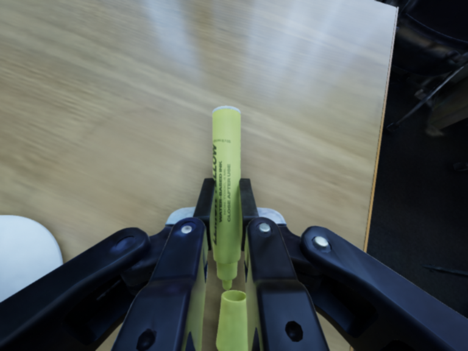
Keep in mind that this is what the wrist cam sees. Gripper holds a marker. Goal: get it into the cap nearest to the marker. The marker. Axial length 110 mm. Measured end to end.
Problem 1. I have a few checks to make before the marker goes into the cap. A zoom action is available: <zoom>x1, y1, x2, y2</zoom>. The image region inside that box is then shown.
<zoom>170, 230, 270, 330</zoom>
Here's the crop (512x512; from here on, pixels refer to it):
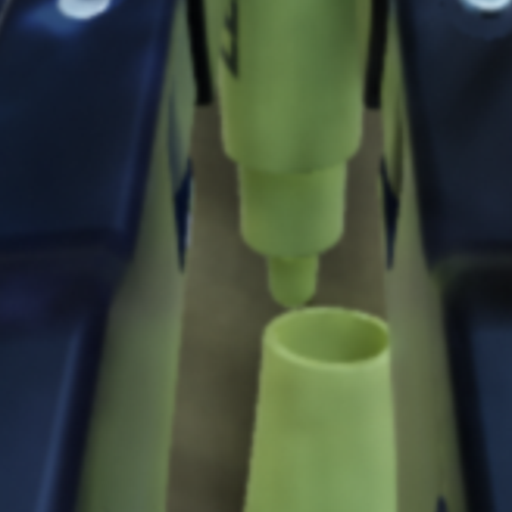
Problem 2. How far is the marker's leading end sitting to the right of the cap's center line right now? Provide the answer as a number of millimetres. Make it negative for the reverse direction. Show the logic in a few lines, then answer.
Leading end at (292, 309), cap at (332, 335)
Gap along the axis ≈ 2.5 mm
Pushed straight in, it lands at (291, 333)
Its miss has a component of 40.9 px to the left
Scale that way ≈ 8.58 px/mm
Offset = 40.9 / 8.58 = 4.8 mm
Final answer: -4.8
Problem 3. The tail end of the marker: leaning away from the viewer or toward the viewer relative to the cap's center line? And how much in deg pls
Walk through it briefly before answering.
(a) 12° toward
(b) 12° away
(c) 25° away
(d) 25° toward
If it were straight, the marker would be seen about 70° from end-on
It's seen about 58° from end-on
Its tail end leans 70 - 58 = 12° toward the viewer, so its leading end points away from the viewer
Final answer: a
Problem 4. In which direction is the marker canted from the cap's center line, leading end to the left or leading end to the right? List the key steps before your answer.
Leading end at (292, 309)
30 mm back along its center line: (292, 48)
If it were straight, that would be at (307, 37)
The difference has a component of 13.4 px to the left
At about 8.04 px/mm, that's 13.4 / 8.04 = 1.7 mm
Its tail end leans asin(1.7 / 30) = 3° that way, so its leading end points to the right
Final answer: Right
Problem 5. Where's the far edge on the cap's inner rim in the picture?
(332, 311)
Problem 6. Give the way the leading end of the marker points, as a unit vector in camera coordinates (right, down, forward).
[0.01, 1.00, -0.07]
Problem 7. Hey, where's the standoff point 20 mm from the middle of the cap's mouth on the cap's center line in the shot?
(340, 146)
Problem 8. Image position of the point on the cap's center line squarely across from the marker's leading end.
(333, 311)
